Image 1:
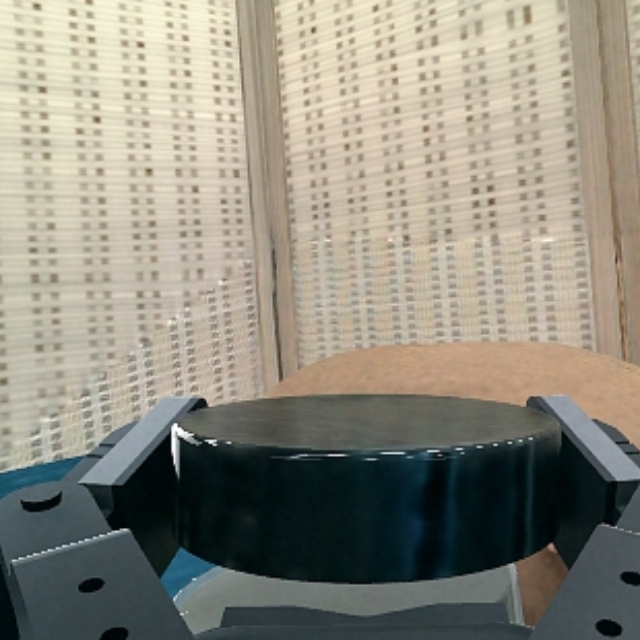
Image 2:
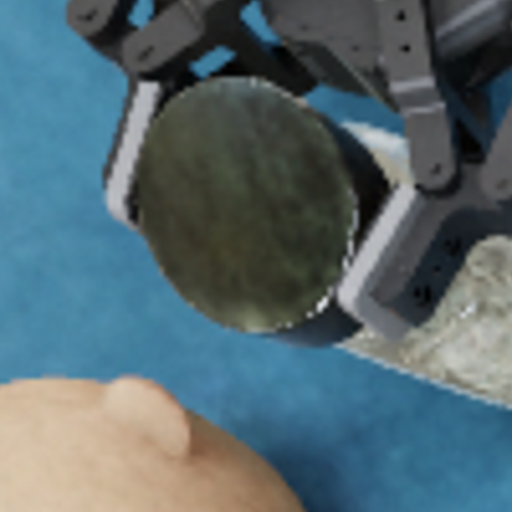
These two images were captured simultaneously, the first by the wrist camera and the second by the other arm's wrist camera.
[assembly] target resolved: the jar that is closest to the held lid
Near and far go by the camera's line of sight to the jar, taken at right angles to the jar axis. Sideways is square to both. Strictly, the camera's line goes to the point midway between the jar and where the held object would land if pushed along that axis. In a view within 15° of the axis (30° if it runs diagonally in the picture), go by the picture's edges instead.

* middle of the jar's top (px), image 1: (345, 578)
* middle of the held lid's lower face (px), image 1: (367, 516)
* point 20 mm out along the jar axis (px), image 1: (334, 459)
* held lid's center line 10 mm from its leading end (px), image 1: (368, 458)
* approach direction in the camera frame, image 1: [0.09, 1.00, 0.01]
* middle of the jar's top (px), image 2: (336, 236)
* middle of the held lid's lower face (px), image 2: (296, 229)
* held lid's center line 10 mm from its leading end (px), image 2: (267, 217)
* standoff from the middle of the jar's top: 9 mm
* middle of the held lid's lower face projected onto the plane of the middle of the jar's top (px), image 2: (319, 239)
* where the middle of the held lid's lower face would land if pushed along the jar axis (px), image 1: (372, 569)
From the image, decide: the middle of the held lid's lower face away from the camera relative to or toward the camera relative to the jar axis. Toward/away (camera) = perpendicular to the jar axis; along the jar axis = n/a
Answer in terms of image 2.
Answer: away
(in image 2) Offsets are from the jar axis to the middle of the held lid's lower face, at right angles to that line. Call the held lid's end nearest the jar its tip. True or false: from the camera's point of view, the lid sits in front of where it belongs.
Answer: False
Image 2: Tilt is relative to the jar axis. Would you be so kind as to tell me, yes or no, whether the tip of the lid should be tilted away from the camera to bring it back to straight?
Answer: Yes
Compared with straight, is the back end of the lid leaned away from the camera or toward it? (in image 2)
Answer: Away from the camera
